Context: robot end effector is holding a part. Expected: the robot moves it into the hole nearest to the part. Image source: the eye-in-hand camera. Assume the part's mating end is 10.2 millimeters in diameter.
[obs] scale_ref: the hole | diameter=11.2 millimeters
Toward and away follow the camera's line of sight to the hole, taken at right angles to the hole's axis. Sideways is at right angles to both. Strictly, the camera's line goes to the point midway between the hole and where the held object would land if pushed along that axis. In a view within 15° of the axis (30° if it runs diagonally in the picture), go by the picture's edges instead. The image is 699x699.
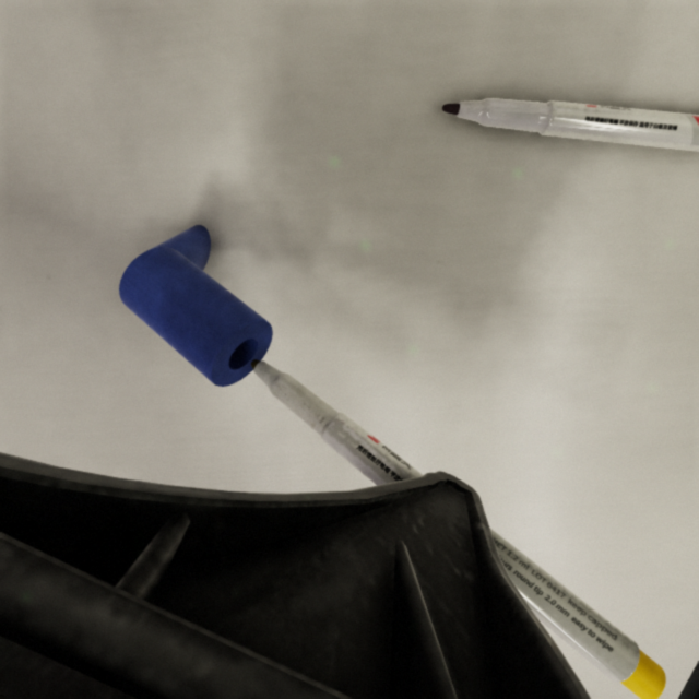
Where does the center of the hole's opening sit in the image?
(243, 354)

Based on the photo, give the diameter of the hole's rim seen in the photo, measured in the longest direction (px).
39 px

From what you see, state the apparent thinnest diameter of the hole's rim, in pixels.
18 px

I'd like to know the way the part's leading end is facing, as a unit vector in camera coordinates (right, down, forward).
[-0.78, -0.58, 0.22]

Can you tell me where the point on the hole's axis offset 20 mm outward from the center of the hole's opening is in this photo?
(292, 394)

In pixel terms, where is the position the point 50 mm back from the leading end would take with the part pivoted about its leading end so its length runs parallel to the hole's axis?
(380, 467)

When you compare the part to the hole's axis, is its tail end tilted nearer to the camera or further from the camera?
further

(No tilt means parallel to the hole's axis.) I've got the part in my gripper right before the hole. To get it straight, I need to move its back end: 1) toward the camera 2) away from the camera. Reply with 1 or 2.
1

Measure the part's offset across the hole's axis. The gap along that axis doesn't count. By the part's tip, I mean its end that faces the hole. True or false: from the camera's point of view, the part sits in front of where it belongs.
False

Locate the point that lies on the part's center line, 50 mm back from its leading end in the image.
(382, 466)

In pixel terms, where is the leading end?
(252, 361)

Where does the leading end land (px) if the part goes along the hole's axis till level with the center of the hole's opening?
(250, 359)

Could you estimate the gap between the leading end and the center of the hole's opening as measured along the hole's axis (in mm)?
1 mm
